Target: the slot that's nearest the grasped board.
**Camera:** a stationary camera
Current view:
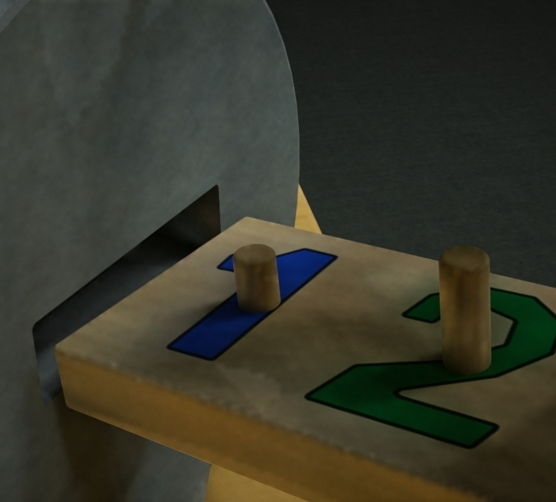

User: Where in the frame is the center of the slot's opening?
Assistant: [138, 285]

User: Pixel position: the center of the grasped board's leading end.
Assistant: [161, 304]

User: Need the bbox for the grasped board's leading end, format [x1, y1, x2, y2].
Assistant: [50, 214, 251, 408]

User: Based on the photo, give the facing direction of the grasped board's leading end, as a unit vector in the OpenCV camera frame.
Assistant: [-0.81, -0.20, 0.56]

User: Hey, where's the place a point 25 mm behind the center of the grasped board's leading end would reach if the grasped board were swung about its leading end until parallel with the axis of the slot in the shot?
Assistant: [280, 341]

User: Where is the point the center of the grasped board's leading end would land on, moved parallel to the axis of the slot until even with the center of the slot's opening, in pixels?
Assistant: [137, 296]

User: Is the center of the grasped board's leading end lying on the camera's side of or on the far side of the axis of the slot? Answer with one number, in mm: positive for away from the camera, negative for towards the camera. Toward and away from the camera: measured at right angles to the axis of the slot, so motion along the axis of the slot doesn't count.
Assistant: +0.7

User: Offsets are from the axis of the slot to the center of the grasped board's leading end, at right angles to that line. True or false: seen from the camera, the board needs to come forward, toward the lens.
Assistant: True

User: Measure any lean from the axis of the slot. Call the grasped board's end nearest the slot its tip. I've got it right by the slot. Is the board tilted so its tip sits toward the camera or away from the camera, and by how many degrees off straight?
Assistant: Tip away from the camera, 8°

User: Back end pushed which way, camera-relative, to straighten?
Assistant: Away from the camera.

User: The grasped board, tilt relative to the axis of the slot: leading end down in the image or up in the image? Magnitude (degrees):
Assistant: 0 deg

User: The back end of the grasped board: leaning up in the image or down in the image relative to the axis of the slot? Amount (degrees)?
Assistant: 0 deg
